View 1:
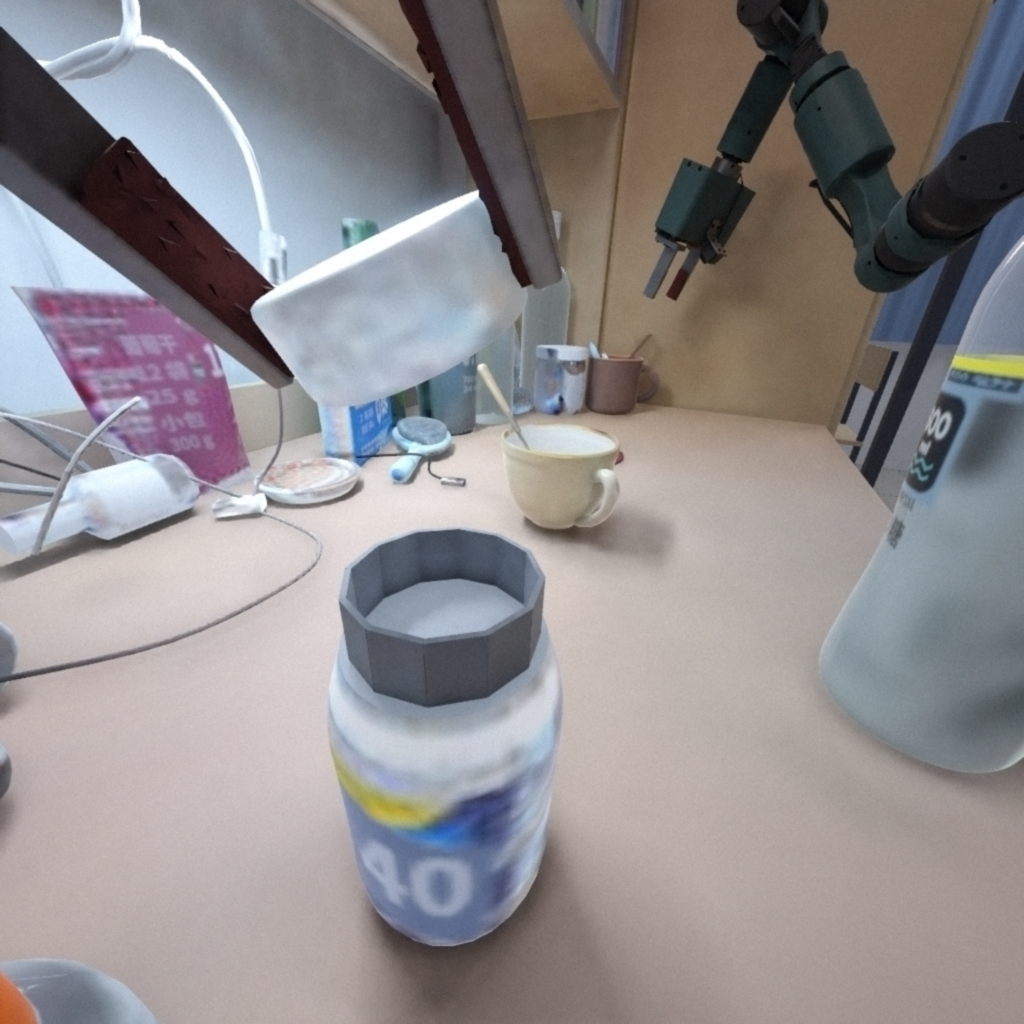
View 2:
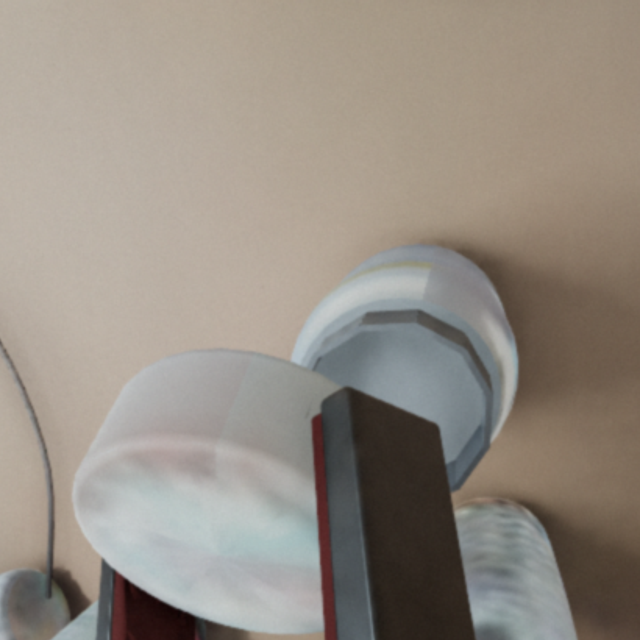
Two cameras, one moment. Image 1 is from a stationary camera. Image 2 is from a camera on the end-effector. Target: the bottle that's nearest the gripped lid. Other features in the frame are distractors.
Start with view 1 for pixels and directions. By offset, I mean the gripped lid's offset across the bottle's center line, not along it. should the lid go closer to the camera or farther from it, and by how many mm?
closer to the camera, 20.4 mm
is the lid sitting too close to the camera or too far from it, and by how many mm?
too far from the camera, 20.4 mm
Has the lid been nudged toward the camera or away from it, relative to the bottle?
Away from it
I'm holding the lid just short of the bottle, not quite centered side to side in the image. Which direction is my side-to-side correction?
Rightward.
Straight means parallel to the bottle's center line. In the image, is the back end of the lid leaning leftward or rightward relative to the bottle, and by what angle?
Leftward, 25°
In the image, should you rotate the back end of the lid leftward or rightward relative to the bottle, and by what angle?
Rightward, 25°
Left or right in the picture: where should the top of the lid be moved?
Right
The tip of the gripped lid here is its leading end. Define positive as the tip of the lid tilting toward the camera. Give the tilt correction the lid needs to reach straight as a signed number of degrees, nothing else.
11
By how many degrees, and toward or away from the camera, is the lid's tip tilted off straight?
11 degrees, away from the camera.
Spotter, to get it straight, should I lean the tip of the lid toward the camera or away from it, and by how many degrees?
Toward the camera, 11°
